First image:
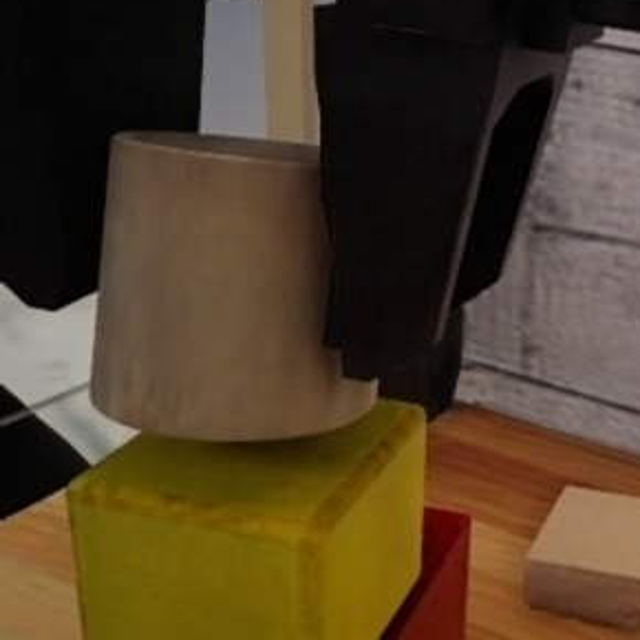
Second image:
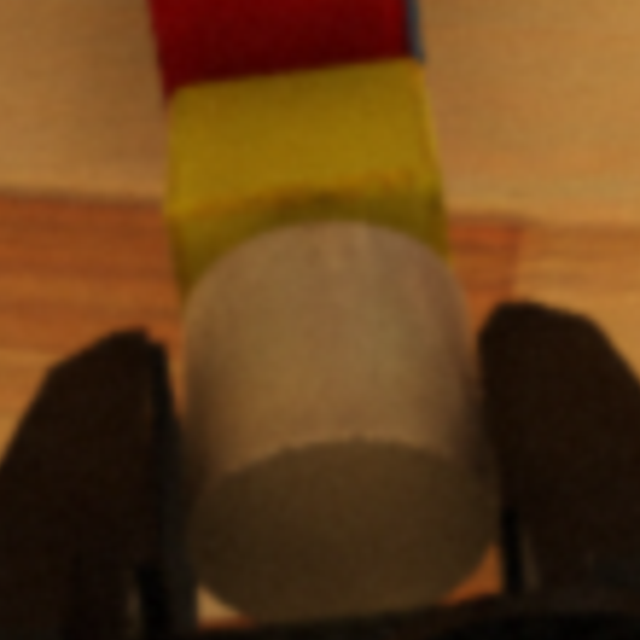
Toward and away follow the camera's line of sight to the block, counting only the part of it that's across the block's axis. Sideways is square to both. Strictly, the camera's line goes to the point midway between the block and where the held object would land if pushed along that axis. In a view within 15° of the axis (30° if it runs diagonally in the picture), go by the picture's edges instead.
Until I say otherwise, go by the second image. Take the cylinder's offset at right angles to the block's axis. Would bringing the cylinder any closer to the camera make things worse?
Yes
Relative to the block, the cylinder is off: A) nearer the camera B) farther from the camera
A
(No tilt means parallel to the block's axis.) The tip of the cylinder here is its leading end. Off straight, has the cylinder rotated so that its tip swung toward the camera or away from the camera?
Toward the camera
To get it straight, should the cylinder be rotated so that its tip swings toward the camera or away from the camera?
Away from the camera
